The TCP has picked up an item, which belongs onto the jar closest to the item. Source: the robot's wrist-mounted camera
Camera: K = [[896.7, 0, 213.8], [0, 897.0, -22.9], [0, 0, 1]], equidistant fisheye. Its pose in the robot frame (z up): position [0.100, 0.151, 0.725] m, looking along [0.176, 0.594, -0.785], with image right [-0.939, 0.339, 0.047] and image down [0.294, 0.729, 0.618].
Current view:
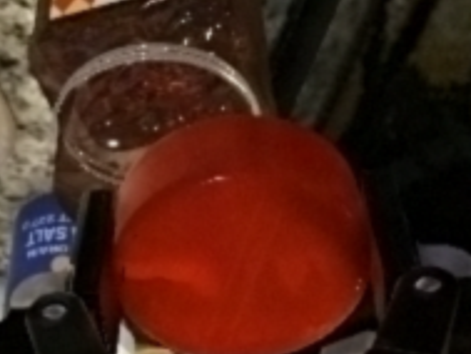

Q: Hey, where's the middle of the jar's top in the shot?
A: x=156, y=191
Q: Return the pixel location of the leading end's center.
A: x=238, y=215
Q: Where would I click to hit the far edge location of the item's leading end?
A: x=238, y=304
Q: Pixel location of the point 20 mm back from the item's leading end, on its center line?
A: x=242, y=272
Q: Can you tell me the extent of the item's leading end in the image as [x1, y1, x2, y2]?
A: [116, 113, 358, 304]
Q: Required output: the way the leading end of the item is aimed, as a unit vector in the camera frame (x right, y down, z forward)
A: [-0.02, -0.37, 0.93]
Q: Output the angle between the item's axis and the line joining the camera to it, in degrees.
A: 37°
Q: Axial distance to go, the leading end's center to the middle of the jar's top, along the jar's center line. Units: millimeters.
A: 11.6 mm
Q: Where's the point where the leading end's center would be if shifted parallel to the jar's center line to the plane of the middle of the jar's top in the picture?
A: x=235, y=177
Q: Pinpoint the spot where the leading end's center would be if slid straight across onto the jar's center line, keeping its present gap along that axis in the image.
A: x=156, y=229
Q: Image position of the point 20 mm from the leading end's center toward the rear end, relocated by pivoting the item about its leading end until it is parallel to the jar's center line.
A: x=244, y=288
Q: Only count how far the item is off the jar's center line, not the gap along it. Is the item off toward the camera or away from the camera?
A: toward the camera
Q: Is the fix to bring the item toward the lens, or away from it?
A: Away from the lens, 4.2 mm.
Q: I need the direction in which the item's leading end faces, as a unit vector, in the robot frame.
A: [0.07, 0.27, -0.96]
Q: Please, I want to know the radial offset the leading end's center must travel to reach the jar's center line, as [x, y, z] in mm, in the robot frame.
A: [19.4, -2.3, 0.0]
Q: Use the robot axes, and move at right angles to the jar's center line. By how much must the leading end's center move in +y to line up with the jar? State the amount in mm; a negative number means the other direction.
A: -2.3
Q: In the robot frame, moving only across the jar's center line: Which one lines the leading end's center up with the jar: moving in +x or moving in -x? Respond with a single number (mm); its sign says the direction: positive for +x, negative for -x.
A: +19.4
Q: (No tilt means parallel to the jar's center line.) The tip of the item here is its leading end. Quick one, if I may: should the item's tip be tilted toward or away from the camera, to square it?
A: Toward
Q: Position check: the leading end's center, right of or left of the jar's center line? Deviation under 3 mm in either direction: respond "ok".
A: right
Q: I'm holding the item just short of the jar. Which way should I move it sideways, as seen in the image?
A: Left.
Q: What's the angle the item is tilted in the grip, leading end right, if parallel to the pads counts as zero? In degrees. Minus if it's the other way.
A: -1
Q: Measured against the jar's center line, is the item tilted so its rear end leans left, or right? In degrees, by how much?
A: left, 1°
